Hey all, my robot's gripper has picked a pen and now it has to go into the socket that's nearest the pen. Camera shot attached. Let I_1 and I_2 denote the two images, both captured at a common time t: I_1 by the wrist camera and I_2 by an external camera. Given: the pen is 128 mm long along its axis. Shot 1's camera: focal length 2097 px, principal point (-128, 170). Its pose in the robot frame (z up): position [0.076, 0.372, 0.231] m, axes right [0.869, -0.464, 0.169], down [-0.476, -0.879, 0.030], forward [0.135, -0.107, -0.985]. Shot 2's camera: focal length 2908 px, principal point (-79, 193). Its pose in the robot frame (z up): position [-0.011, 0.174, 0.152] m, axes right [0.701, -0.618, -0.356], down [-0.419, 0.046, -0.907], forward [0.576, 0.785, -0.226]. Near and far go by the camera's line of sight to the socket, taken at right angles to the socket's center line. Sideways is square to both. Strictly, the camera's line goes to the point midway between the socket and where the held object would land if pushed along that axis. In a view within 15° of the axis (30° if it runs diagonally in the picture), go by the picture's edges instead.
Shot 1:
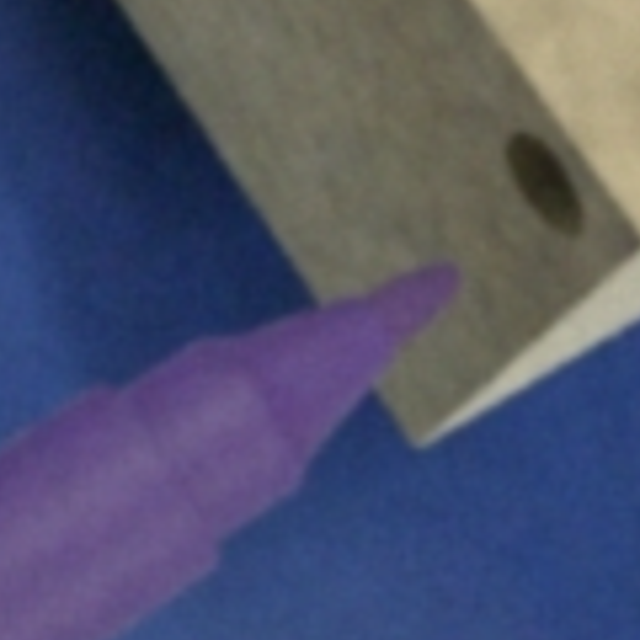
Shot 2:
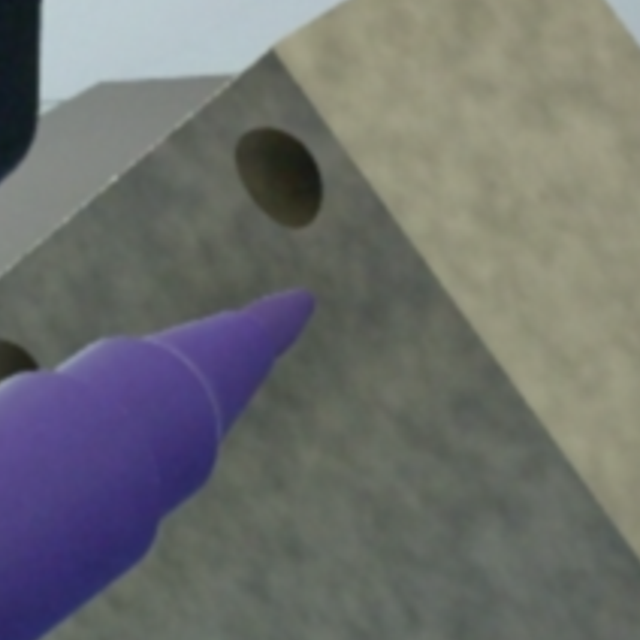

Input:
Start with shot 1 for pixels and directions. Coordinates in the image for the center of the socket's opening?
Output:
(544, 184)
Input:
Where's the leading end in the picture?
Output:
(459, 268)
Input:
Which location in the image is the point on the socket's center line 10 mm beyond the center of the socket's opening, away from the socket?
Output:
(426, 252)
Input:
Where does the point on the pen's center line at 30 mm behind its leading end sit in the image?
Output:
(128, 488)
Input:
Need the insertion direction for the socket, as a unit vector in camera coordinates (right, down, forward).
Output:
[0.87, -0.48, 0.13]
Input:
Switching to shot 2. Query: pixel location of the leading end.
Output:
(309, 297)
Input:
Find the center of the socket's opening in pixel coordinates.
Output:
(279, 176)
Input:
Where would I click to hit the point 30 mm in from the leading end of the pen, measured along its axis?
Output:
(54, 482)
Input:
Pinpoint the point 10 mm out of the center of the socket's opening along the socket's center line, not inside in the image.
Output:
(195, 232)
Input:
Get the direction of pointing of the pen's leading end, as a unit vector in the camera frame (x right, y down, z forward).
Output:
[0.67, -0.40, 0.62]
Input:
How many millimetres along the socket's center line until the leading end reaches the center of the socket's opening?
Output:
5.5 mm
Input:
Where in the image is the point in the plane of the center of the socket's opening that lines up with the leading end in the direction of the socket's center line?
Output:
(354, 265)
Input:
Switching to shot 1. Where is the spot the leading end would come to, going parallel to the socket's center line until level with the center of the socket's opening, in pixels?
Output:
(520, 232)
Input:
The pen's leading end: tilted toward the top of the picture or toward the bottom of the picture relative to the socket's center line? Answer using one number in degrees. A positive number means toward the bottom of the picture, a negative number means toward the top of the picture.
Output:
-3.4
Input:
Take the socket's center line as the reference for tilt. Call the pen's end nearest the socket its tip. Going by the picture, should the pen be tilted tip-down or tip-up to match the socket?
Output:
tip-down
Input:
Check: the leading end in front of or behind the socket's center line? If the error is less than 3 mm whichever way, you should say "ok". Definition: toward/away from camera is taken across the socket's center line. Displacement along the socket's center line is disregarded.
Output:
Behind
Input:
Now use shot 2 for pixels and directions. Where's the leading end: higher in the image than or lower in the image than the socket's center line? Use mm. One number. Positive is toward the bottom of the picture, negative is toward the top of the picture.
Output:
8.8
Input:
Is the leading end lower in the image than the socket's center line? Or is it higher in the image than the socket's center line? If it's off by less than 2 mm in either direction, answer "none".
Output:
Lower
